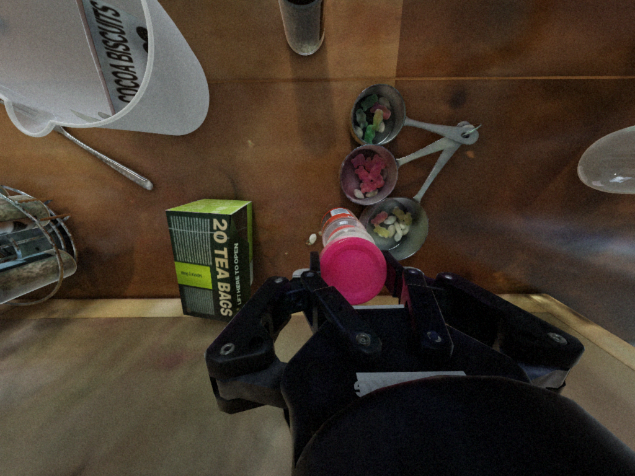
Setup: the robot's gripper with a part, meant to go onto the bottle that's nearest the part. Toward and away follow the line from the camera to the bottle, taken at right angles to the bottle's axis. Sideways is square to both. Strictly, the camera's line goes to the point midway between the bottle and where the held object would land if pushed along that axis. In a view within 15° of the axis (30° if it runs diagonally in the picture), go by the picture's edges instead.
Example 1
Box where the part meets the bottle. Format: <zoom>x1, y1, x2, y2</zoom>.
<zoom>250, 190, 380, 320</zoom>
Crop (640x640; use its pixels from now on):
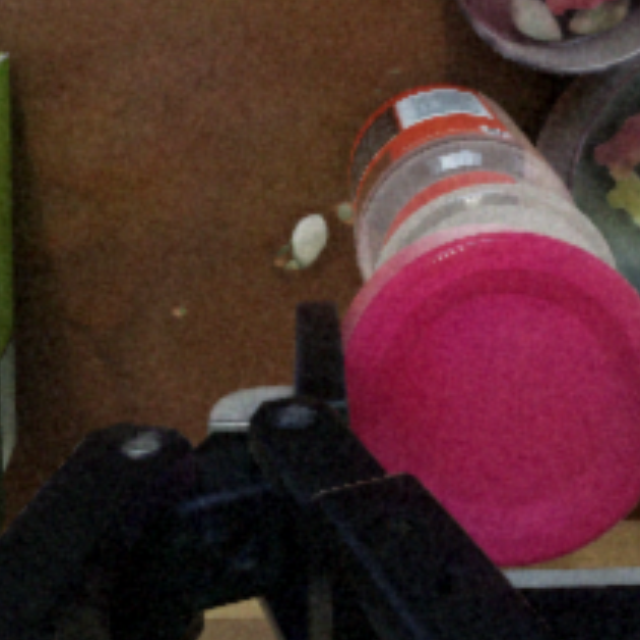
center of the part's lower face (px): (485, 377)
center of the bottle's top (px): (496, 312)
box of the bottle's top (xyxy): [376, 197, 618, 418]
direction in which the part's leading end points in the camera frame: [-0.02, -0.05, 1.00]
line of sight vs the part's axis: 15°
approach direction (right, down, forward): [-0.01, -0.33, 0.94]
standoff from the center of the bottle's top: 29.5 mm
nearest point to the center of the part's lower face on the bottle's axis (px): (526, 382)
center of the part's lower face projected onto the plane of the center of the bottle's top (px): (461, 308)
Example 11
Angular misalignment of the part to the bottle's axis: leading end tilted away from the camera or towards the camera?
away
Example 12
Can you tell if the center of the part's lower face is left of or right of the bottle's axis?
left
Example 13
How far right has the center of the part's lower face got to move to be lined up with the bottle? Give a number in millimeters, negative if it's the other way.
6.2
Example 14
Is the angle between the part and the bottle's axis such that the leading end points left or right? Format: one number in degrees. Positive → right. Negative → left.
-7
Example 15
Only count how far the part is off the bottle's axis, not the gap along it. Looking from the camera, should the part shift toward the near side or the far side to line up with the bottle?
Far side
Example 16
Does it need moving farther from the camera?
Yes.
